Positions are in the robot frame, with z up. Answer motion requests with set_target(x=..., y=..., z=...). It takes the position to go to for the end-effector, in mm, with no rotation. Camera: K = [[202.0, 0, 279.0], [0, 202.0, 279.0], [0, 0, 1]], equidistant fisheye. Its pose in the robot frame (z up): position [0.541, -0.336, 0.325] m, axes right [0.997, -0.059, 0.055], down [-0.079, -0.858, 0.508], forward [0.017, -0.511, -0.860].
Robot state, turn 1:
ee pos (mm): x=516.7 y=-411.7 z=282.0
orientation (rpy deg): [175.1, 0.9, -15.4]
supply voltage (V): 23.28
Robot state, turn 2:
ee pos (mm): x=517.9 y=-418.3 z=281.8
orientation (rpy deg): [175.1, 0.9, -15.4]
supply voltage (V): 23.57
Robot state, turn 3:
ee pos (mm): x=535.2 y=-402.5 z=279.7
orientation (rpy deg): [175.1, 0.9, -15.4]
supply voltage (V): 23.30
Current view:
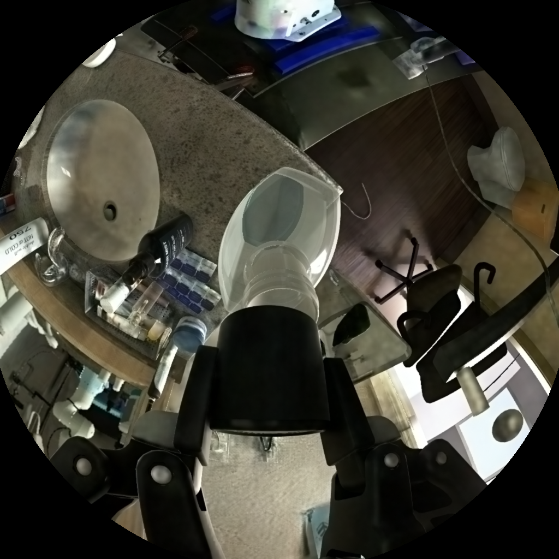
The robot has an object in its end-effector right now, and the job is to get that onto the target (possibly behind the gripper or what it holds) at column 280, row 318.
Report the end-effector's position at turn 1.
x=516.7 y=-411.7 z=282.0
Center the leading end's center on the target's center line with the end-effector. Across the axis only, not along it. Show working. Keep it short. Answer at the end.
Now at x=535.2 y=-402.5 z=279.7
Move by x=5.6 y=2.3 z=0.0
x: 535.2 + 5.6 = 540.8
y: -402.5 + 2.3 = -400.2
z: 279.7 + 0.0 = 279.7
Answer: set_target(x=540.8, y=-400.2, z=279.7)
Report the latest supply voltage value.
23.30 V
